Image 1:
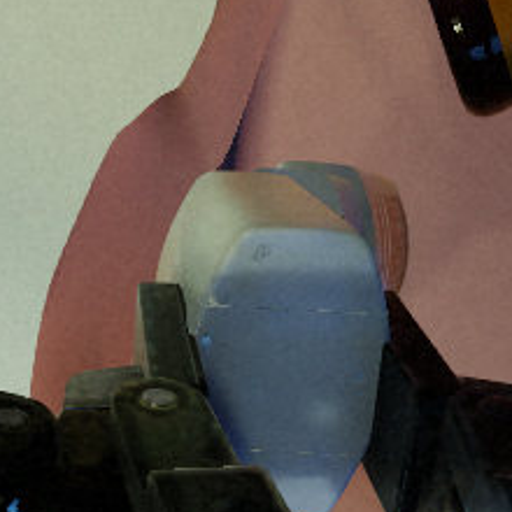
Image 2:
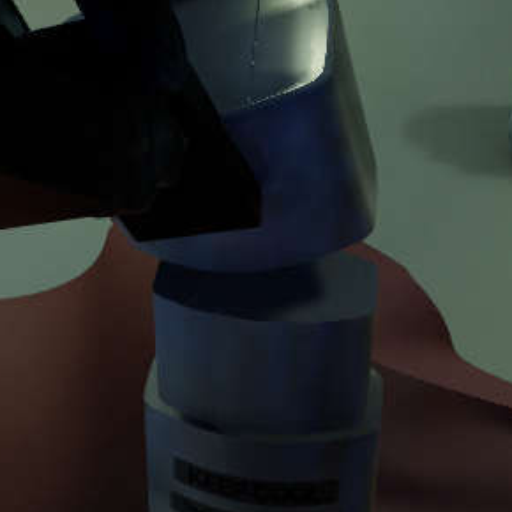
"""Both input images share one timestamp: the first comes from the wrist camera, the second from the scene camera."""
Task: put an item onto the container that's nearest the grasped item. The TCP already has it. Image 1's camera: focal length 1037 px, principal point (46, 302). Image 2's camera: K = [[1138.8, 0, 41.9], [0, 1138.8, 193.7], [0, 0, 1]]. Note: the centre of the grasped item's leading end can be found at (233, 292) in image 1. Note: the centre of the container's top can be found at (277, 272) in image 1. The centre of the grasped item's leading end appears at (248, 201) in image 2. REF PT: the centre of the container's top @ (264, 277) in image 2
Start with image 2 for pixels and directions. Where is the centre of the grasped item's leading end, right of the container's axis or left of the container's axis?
left
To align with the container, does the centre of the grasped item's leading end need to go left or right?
right
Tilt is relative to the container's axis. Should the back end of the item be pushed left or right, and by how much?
Right, 13°
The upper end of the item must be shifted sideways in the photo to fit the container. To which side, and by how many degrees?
Right, 13°
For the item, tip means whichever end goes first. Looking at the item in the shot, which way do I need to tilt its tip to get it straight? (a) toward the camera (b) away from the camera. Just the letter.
a
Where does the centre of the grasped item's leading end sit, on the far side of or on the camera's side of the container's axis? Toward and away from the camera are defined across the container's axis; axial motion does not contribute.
far side
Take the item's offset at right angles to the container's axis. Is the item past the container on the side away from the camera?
Yes
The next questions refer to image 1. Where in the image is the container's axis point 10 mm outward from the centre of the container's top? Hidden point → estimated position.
(266, 275)
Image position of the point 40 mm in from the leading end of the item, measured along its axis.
(279, 372)
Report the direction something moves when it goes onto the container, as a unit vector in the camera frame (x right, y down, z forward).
[0.42, -0.08, 0.91]
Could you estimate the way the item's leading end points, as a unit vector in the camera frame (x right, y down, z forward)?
[0.00, -0.31, 0.95]
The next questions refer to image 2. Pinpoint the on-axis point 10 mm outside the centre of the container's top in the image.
(265, 232)
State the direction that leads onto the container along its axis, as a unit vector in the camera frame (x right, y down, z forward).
[0.09, 0.84, 0.54]
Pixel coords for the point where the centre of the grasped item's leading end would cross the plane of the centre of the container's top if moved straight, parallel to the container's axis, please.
(247, 259)
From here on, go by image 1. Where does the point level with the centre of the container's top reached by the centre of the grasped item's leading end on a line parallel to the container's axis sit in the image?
(250, 288)
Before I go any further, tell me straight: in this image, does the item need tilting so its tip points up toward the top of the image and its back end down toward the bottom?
No
